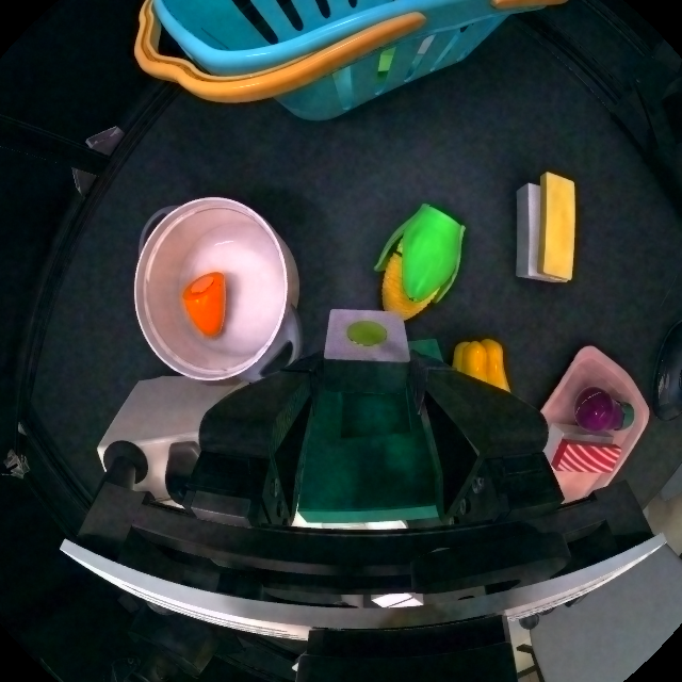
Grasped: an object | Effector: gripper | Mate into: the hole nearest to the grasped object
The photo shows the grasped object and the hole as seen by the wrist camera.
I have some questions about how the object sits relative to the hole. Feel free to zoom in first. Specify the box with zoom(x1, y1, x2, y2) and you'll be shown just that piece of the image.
zoom(290, 300, 450, 460)
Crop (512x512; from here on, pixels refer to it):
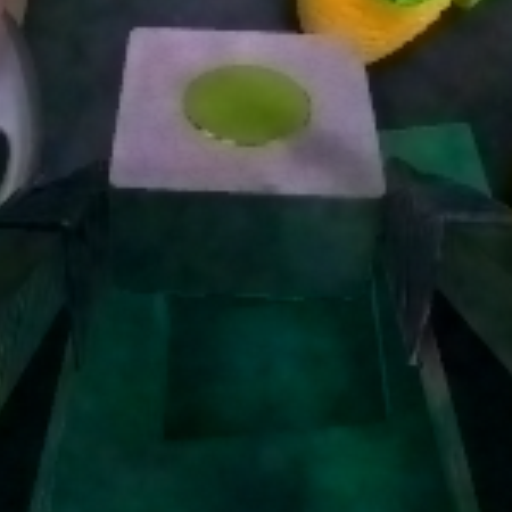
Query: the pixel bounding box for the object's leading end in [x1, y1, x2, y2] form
[111, 128, 364, 302]
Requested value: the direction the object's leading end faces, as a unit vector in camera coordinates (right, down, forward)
[-0.01, 0.77, 0.64]
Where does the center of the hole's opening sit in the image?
[265, 338]
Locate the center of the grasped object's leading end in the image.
[238, 208]
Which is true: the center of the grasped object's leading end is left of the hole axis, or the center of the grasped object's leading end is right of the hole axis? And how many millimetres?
Left, 0.7 mm
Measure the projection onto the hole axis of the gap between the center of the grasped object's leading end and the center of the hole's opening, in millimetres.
18.7 mm
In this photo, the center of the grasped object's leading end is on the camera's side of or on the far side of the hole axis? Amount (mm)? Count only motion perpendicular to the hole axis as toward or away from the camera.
Far side, 11.2 mm
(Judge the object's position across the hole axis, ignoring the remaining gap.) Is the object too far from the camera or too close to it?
Too far from the camera, by 11.2 mm.
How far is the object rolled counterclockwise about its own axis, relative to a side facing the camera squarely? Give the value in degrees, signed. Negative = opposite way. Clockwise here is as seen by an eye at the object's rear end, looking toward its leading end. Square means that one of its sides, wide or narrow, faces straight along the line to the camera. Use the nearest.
3
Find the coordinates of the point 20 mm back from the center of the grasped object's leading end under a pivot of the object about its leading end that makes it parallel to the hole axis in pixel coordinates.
[220, 107]
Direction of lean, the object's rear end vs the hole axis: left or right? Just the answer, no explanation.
Right
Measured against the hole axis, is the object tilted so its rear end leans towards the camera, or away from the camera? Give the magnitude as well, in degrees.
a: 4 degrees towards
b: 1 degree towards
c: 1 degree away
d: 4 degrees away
a
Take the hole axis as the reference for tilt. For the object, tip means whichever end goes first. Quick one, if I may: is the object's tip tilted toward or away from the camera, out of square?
Away
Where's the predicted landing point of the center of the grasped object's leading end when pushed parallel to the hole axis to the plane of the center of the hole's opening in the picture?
[252, 289]
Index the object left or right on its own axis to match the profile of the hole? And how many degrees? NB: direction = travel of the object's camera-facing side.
0 degrees
